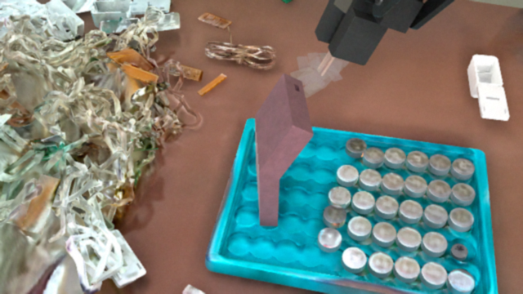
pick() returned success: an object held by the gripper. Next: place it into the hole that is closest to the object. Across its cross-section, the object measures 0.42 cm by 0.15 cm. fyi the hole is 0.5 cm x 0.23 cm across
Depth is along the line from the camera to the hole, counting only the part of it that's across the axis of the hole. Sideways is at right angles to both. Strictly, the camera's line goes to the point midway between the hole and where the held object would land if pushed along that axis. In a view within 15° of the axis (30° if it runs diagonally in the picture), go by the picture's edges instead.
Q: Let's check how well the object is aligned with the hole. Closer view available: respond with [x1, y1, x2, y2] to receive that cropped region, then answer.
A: [250, 20, 360, 130]
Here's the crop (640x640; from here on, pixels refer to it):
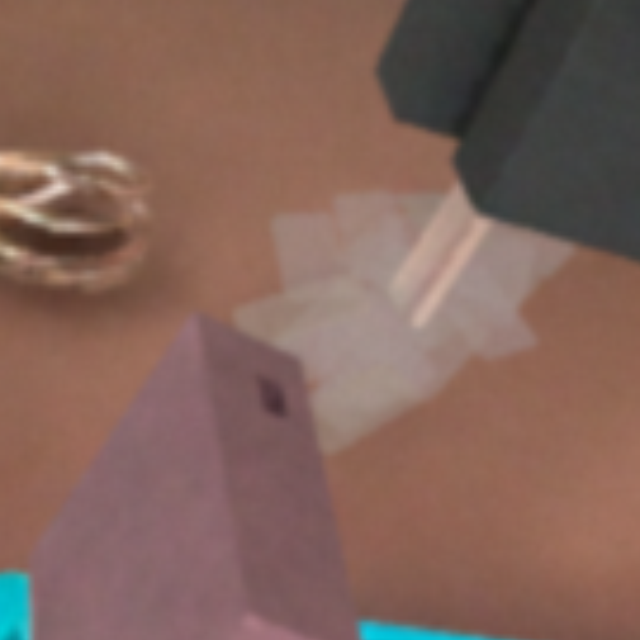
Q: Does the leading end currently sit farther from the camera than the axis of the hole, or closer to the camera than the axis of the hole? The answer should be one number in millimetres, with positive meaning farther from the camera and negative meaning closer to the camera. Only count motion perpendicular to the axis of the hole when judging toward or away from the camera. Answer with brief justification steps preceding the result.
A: Leading end at [403, 310], hole at [272, 397]
Gap along the axis ≈ 15.2 mm
Pushed straight in, it lands at [291, 466]
Its miss has a component of 45.6 px closer to the camera
Scale that way ≈ 5.53 px/mm
Offset = 45.6 / 5.53 = 8.2 mm
=> -8.2
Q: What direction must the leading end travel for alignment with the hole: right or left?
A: Left
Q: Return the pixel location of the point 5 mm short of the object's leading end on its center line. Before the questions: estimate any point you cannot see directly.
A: [439, 255]
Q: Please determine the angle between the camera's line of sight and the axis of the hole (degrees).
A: 66
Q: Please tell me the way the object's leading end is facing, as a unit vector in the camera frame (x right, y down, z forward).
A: [-0.45, 0.71, 0.54]
